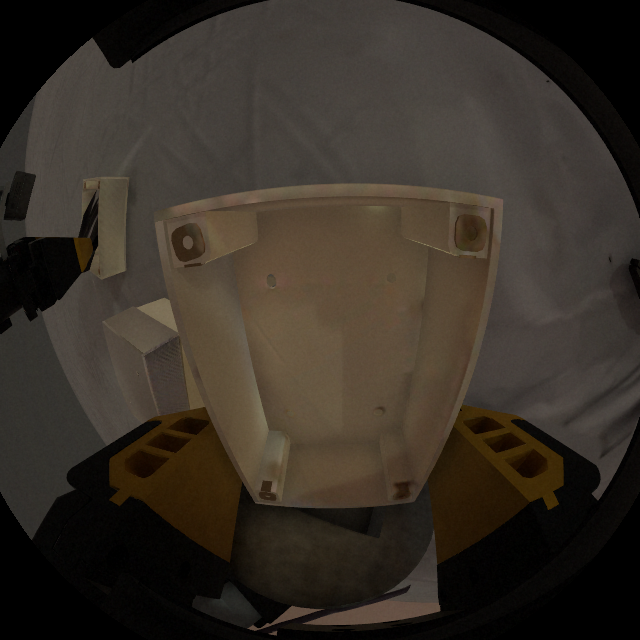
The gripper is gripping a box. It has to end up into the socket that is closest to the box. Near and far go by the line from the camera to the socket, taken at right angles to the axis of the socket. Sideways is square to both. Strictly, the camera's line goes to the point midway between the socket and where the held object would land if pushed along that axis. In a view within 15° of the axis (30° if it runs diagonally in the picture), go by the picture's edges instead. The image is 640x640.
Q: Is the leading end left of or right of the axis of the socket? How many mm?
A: 1.7 mm right
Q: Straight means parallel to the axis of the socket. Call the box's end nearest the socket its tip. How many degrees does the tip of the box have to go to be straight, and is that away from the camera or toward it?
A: 7°, toward the camera
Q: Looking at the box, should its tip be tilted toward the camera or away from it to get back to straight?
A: toward
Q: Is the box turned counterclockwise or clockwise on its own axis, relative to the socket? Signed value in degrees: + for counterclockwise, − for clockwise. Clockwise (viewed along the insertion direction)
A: +18
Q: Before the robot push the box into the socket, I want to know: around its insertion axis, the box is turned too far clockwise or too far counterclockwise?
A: Too far counterclockwise
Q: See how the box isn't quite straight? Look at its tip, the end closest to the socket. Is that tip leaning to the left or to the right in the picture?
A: Right
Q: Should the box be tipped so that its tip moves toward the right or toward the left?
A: Its tip should move toward the left.
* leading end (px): (334, 473)
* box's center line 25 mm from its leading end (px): (334, 444)
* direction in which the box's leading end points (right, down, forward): [0.05, 0.89, 0.45]
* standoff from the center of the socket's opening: 14.0 mm
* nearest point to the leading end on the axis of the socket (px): (331, 472)
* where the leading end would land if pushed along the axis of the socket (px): (327, 485)
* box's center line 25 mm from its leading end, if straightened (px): (351, 444)
